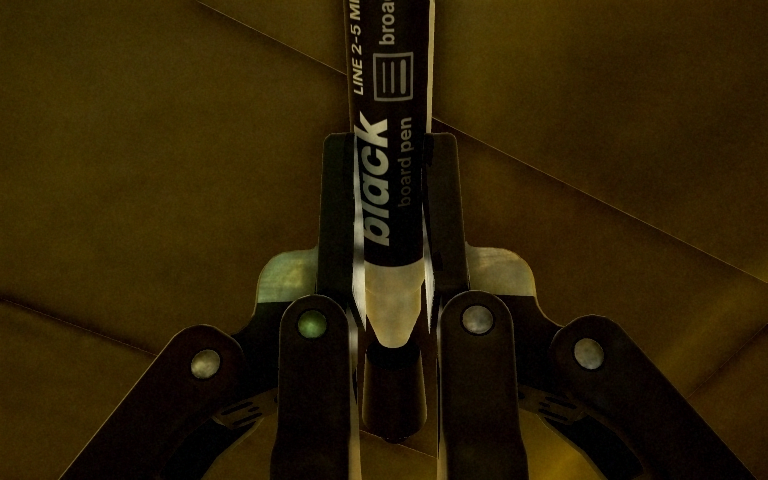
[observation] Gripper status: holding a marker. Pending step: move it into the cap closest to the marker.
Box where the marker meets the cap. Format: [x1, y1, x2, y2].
[250, 140, 540, 430]
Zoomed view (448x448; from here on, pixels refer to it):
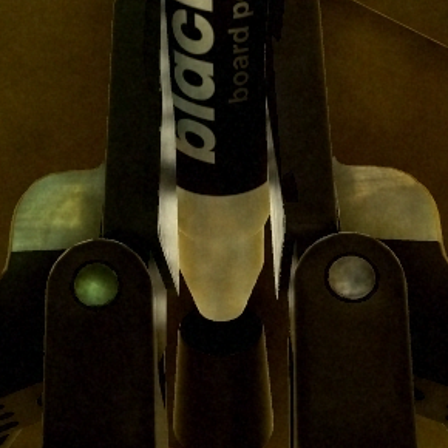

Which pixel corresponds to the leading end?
[221, 306]

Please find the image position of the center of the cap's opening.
[221, 329]

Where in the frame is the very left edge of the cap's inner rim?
[180, 329]

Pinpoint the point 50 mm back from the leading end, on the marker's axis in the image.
[218, 42]

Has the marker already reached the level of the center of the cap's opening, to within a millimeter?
No

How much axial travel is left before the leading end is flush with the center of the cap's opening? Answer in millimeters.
7.1 mm

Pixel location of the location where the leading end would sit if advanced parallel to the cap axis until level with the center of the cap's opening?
[221, 337]

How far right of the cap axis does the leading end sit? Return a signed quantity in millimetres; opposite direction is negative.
+0.1

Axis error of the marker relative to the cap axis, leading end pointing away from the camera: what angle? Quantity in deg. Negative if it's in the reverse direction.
+1

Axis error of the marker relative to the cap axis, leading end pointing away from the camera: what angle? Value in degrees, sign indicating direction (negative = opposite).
+1

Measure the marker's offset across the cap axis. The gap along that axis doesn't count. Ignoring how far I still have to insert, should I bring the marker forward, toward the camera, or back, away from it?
I should bring it back.

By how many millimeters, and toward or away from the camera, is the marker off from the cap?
2.4 mm toward the camera.
